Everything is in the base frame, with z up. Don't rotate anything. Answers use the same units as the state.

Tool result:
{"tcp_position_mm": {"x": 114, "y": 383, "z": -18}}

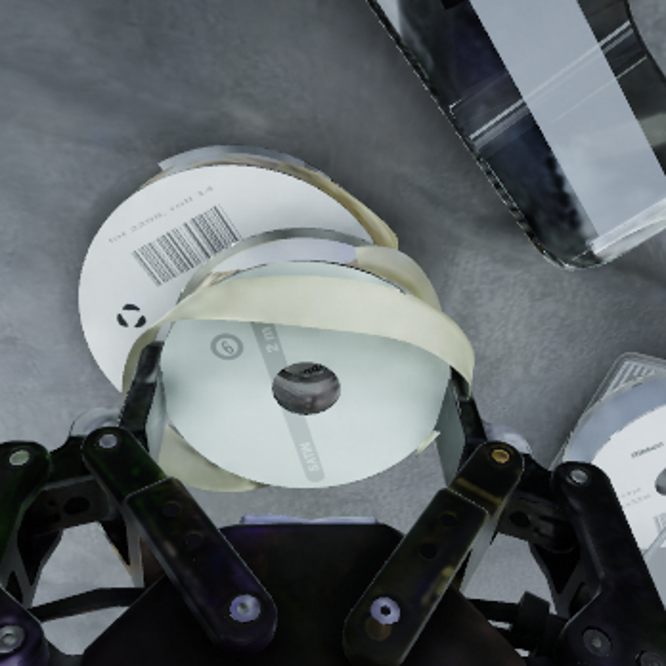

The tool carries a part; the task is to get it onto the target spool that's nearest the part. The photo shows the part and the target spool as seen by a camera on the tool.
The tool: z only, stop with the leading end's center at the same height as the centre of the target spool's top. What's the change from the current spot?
{"x": 0, "y": 0, "z": -11}
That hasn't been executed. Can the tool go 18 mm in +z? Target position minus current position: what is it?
{"x": 0, "y": 0, "z": 18}
